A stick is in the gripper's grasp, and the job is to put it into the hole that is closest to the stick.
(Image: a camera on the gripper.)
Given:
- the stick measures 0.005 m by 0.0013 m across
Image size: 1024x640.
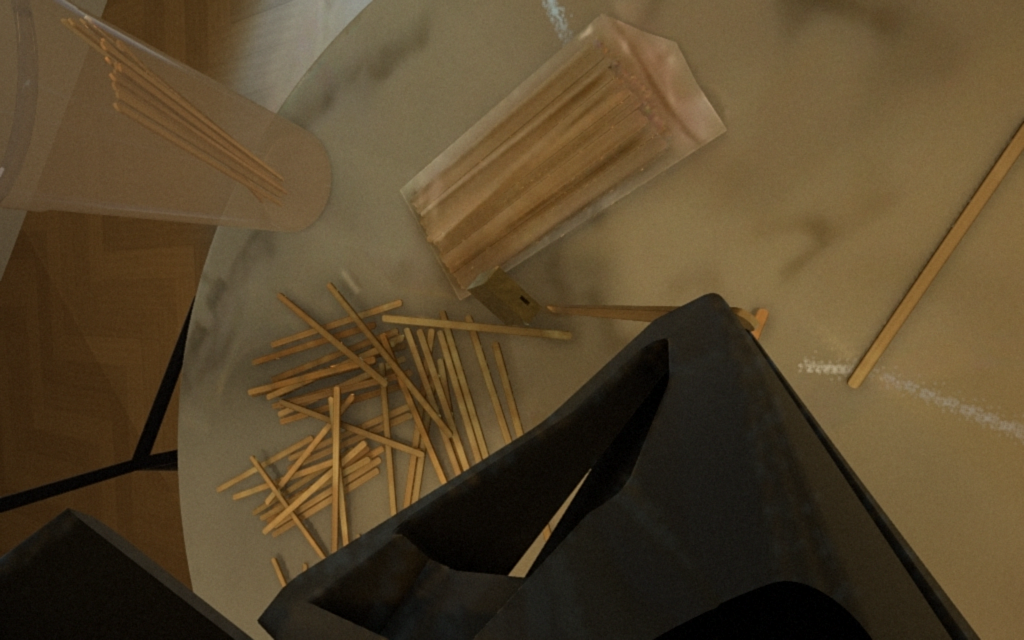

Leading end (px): [550, 308]
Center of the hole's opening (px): [524, 300]
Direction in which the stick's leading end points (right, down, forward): [-0.16, -0.04, 0.99]
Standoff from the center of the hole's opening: 9.9 mm
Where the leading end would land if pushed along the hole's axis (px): [541, 309]
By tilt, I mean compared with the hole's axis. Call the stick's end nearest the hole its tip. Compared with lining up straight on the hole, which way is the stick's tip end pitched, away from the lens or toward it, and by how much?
Away from the lens, 13°
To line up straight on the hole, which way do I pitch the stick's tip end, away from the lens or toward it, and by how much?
Toward the lens, 13°
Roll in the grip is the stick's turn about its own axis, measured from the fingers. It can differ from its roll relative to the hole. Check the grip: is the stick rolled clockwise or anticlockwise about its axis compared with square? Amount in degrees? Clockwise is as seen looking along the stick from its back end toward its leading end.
6° anticlockwise
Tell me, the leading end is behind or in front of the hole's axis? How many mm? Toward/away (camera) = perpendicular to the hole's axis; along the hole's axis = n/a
8.7 mm behind
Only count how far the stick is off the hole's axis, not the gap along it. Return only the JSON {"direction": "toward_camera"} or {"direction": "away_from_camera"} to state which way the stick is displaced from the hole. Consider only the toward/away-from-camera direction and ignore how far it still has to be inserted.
{"direction": "away_from_camera"}
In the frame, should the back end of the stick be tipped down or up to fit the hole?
up
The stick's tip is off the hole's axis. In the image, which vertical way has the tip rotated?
Up
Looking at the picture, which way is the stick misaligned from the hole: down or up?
Down
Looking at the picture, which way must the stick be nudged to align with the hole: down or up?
Up
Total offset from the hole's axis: 10.3 mm
